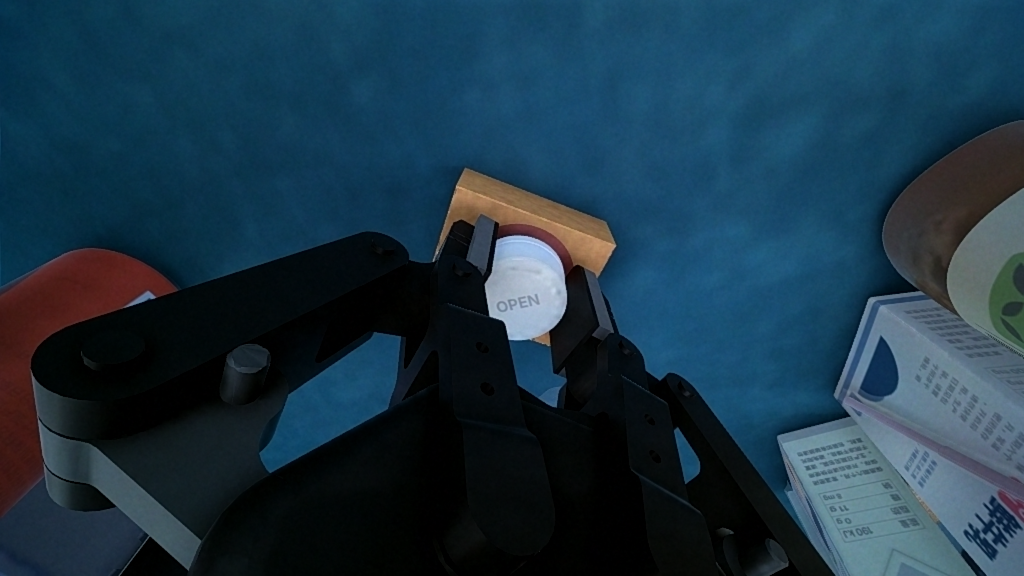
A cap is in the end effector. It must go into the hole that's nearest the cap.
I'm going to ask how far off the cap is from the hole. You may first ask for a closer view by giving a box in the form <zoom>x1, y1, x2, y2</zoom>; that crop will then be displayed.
<zoom>440, 180, 620, 360</zoom>
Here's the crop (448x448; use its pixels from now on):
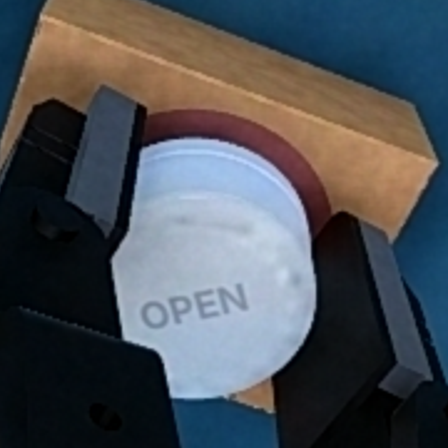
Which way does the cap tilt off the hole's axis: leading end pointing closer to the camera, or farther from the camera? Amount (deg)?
0.5 degrees farther
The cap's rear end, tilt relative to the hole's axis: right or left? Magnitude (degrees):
0.8 degrees right
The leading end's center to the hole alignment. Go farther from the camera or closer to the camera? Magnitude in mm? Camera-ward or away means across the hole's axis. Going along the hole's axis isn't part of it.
3.1 mm farther
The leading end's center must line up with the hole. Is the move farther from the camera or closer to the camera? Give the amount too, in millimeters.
3.1 mm farther
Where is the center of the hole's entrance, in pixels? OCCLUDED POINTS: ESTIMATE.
[192, 240]
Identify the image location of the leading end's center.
[193, 242]
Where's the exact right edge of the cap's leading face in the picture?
[308, 246]
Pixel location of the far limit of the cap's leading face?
[190, 336]
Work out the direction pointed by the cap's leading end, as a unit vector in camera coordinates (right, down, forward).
[0.02, -0.52, 0.86]
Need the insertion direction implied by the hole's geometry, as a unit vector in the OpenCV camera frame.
[0.03, -0.52, 0.85]
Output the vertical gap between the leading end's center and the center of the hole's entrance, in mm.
6.0
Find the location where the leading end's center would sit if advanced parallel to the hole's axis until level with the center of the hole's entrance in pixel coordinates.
[194, 222]
